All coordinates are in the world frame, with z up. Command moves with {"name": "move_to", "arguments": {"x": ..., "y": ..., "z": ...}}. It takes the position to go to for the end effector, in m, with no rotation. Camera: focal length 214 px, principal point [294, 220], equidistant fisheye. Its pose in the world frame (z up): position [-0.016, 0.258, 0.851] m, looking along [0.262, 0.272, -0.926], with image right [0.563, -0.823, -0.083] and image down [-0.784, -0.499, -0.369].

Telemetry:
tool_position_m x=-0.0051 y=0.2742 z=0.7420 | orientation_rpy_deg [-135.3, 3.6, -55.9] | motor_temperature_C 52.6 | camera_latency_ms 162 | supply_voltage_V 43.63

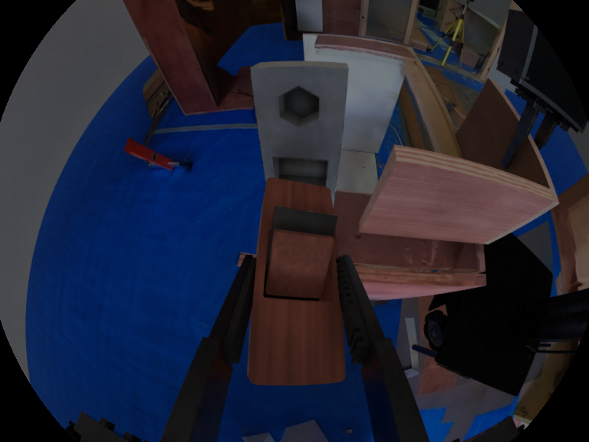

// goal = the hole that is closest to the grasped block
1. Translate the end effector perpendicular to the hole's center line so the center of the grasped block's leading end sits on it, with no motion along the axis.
{"name": "move_to", "arguments": {"x": -0.0062, "y": 0.2742, "z": 0.7390}}
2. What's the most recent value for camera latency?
162 ms
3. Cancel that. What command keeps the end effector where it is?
{"name": "move_to", "arguments": {"x": -0.0051, "y": 0.2742, "z": 0.7420}}
